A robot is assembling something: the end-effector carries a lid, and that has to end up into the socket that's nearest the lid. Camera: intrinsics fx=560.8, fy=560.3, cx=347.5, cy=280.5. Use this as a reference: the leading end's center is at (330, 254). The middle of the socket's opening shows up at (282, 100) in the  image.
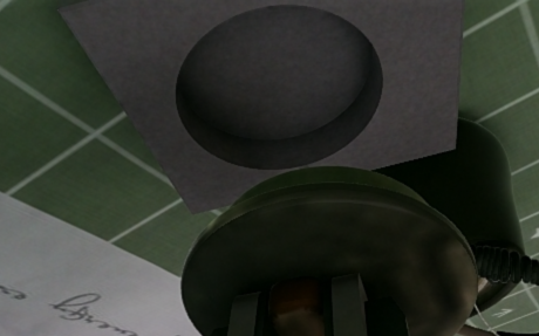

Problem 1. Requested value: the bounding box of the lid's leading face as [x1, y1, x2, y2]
[215, 164, 442, 321]
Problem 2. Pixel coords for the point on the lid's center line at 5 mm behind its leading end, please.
(330, 272)
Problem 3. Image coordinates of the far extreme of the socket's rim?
(298, 166)
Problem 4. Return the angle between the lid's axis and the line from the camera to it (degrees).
47 deg
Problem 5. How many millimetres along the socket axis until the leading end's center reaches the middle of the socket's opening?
63.6 mm
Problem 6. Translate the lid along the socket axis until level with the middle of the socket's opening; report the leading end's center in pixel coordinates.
(285, 60)
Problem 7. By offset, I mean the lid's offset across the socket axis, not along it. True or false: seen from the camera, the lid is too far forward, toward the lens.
True
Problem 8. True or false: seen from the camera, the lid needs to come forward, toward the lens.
False
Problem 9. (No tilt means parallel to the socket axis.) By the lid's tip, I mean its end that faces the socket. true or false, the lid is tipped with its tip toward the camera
false
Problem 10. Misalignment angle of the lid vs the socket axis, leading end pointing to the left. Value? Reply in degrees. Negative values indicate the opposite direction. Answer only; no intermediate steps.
-9
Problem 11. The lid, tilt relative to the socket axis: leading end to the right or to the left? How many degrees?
Right, 9 deg
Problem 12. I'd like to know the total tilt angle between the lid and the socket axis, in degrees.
15 deg
